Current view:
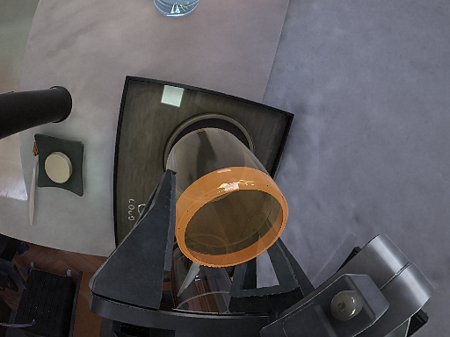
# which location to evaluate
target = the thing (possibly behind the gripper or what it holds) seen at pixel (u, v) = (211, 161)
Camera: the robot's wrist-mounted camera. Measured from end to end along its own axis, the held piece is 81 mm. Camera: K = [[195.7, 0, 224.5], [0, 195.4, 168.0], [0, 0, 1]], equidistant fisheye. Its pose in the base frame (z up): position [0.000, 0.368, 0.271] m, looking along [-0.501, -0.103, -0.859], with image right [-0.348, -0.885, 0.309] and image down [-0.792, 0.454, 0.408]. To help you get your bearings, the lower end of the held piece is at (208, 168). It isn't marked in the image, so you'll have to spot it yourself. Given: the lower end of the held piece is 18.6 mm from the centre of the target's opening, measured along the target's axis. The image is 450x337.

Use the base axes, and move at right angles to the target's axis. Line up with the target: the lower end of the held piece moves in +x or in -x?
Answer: -x
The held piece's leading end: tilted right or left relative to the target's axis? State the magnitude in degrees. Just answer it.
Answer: Right, 3 deg
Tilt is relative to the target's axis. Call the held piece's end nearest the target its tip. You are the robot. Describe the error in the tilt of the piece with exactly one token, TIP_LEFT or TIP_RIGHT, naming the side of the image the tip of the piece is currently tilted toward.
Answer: TIP_RIGHT
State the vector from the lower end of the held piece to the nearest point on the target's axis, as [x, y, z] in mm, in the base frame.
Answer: [-4.7, -6.4, 0.0]
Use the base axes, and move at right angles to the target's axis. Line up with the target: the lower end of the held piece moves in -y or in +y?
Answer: -y
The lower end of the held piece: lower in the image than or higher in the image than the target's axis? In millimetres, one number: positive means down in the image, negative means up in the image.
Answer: -2.1
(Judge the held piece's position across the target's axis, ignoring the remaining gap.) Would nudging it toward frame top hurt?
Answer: Yes
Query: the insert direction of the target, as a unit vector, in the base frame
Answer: [0.00, 0.00, -1.00]
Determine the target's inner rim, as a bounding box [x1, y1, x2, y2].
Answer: [167, 118, 251, 198]
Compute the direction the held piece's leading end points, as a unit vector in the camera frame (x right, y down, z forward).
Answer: [-0.26, -0.43, 0.86]
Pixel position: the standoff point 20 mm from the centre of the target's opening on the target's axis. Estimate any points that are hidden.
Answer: (216, 169)
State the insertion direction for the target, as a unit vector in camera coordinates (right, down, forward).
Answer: [-0.31, -0.41, 0.86]
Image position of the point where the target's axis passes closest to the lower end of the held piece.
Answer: (216, 168)
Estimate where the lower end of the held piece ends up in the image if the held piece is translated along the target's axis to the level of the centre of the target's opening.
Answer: (203, 160)
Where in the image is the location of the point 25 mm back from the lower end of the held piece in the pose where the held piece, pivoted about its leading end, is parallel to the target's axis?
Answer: (215, 181)
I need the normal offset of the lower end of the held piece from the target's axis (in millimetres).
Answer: 7.9 mm
